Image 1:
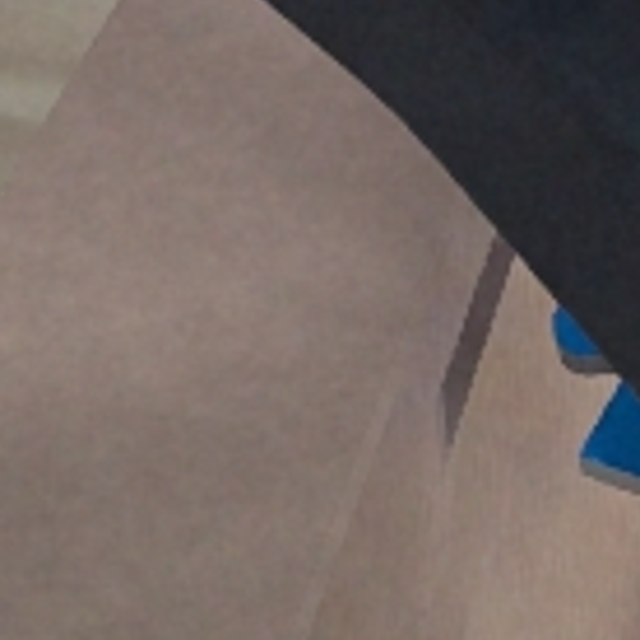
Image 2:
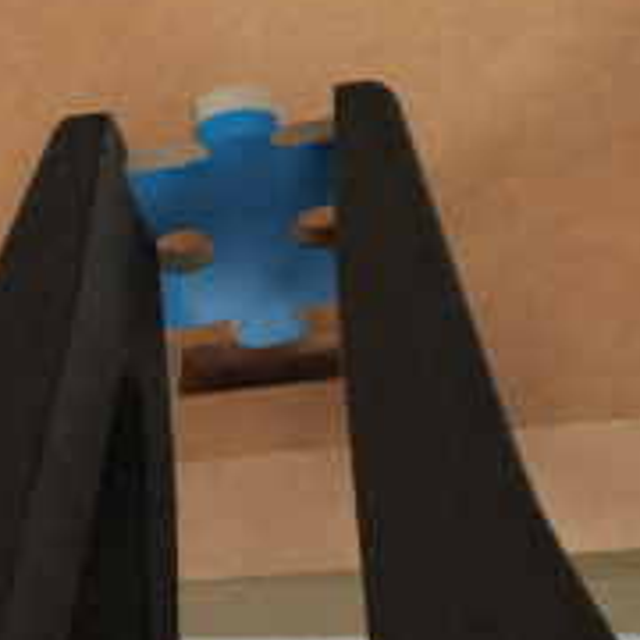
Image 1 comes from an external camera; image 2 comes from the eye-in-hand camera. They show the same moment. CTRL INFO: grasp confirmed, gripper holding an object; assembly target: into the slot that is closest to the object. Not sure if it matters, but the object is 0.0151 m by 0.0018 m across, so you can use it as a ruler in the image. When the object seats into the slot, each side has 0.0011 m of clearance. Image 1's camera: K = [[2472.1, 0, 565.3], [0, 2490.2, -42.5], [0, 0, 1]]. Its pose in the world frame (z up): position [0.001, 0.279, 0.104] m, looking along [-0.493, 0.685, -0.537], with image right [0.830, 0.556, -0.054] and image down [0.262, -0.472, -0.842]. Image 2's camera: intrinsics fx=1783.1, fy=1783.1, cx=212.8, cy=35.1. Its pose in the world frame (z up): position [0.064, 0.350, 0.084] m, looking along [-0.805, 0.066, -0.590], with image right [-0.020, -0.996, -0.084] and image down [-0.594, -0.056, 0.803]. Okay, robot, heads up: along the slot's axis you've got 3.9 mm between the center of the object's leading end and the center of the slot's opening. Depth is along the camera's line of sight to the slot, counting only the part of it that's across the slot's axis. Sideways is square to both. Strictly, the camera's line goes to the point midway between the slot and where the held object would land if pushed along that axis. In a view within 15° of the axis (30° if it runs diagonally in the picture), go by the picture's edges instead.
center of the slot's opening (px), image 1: [486, 299]
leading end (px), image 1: [562, 311]
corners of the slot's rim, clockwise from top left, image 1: [520, 160], [525, 221], [448, 452], [441, 388]
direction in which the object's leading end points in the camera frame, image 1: [-0.88, -0.23, 0.42]
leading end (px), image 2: [269, 335]
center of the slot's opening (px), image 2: [285, 360]
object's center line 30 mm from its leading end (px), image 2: [230, 98]
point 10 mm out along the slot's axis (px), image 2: [233, 298]
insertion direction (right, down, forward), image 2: [0.40, 0.57, 0.72]
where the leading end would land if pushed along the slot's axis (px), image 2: [289, 359]
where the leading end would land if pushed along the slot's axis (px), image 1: [484, 304]

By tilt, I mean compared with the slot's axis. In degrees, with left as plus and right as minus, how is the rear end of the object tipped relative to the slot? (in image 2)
-14°

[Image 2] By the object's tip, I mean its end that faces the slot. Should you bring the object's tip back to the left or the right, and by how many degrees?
The right, 14°

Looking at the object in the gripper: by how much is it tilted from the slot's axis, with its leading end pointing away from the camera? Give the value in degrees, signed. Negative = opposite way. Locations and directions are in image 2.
11

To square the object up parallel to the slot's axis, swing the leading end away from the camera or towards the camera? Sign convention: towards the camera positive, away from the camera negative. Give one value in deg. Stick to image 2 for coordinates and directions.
11

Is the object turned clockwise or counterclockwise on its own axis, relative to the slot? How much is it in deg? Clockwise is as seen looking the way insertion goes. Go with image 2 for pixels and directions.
counterclockwise, 13 degrees

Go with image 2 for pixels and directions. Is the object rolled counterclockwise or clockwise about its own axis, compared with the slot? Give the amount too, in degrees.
counterclockwise, 13 degrees

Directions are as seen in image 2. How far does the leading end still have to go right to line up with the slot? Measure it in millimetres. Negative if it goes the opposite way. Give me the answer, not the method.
-0.3

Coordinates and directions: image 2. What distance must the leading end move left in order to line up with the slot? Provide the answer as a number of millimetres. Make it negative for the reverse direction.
0.3

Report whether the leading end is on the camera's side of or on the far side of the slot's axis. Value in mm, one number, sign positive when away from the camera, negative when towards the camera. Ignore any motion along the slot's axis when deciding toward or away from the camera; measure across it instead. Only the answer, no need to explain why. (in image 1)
-0.2
